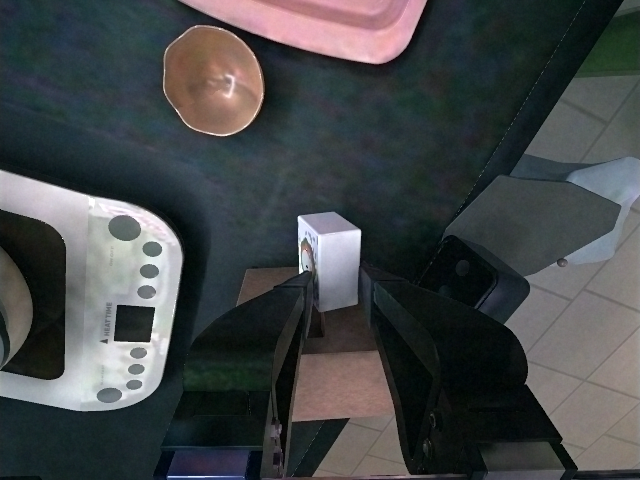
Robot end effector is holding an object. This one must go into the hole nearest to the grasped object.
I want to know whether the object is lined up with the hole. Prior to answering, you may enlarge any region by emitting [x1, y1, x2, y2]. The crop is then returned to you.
[240, 160, 460, 380]
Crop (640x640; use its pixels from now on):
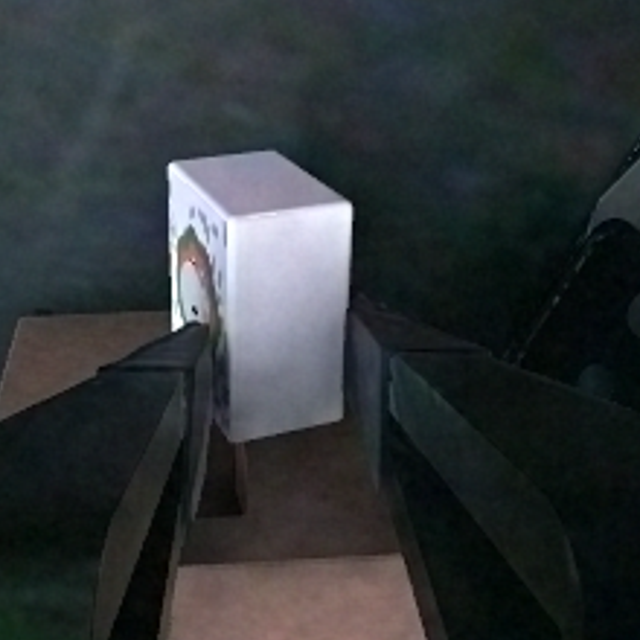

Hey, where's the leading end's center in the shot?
(253,388)

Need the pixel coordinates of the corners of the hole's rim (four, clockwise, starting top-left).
(121,409), (239,404), (252,515), (112,522)

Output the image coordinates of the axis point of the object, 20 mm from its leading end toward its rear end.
(254,279)

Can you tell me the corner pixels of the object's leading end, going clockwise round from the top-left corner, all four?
(172,358), (273,339), (345,422), (229,447)

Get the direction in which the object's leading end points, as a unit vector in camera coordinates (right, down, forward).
[0.00, 0.93, 0.37]

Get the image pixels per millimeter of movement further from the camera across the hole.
3.7

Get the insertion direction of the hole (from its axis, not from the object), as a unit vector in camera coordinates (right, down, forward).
[0.01, 0.91, 0.42]

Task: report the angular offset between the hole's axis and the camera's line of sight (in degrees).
52.2

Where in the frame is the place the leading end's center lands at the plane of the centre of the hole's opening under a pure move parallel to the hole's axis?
(254,447)

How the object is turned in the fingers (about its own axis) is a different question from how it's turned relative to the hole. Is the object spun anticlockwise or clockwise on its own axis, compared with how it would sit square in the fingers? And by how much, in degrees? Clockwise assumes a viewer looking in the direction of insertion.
20.0° anticlockwise

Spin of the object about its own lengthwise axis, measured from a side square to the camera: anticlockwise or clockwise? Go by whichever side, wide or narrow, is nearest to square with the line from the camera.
anticlockwise

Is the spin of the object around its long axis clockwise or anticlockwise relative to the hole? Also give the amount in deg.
17.0° anticlockwise

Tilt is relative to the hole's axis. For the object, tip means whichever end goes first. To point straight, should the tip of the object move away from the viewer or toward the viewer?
away

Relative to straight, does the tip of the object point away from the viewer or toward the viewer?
toward

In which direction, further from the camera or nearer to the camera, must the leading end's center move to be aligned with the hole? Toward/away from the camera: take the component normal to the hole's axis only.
nearer

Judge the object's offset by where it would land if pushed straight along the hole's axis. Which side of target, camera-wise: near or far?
Far.

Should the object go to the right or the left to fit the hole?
It should go to the left.

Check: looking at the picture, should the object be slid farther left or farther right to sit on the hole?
Farther left
